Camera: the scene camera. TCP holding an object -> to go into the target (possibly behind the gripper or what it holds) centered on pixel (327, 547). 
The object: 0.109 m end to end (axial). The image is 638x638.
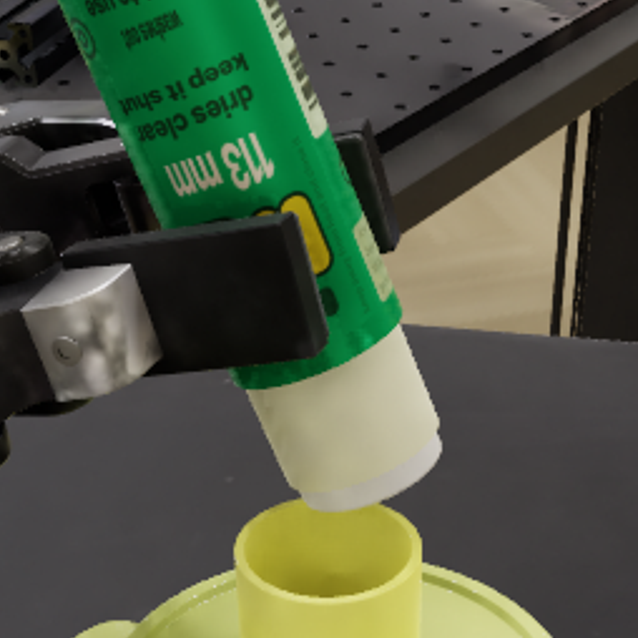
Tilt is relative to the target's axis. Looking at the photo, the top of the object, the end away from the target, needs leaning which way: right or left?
right
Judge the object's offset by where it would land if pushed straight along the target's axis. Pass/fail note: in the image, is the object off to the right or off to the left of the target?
Off to the right
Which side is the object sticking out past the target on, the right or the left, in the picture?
right
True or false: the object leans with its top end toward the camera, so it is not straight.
False
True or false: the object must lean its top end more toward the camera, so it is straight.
True
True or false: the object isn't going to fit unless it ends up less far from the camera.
True
